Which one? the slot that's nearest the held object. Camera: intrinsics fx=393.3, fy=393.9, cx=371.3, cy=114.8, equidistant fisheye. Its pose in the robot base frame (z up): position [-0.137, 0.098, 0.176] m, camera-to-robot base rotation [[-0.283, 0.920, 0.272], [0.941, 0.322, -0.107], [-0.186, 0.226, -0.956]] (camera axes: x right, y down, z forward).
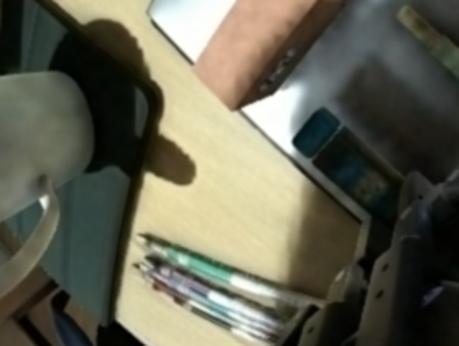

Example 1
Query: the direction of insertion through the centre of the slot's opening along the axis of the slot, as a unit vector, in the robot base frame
[-0.41, -0.91, 0.00]
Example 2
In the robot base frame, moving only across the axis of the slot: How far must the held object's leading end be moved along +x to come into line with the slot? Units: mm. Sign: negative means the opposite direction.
-10.3
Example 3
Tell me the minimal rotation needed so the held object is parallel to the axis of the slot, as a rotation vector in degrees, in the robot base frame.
[1, 0, 0]
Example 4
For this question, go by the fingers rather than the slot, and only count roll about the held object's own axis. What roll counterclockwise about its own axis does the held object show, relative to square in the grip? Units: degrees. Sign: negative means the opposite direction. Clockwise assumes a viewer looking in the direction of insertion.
+10
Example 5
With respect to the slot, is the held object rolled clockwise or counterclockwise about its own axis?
Counterclockwise
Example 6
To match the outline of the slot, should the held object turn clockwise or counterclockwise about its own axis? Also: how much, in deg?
6° clockwise
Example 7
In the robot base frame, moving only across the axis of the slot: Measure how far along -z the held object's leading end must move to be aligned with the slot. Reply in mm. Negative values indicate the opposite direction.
-4.2
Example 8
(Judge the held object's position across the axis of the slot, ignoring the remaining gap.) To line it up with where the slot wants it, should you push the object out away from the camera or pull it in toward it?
Pull in
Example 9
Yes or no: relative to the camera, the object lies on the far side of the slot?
Yes
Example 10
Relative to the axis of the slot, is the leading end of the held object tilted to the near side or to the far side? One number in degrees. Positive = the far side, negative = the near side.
-1
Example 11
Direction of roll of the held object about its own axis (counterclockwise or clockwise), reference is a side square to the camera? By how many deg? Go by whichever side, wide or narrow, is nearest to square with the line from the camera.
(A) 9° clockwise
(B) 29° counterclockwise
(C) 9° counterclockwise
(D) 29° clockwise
B
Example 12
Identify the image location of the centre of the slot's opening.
(279, 68)
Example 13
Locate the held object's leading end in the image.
(305, 123)
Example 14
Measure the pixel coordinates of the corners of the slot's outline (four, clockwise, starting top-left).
(290, 47), (301, 46), (269, 86), (258, 90)
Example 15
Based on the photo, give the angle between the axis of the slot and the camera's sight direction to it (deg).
76
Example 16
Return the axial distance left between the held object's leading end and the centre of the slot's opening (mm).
20.4
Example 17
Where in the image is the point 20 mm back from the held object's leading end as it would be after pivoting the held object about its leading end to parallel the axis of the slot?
(343, 158)
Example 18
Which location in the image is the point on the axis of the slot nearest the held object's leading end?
(319, 104)
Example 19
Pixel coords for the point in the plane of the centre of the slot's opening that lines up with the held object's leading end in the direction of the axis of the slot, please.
(267, 88)
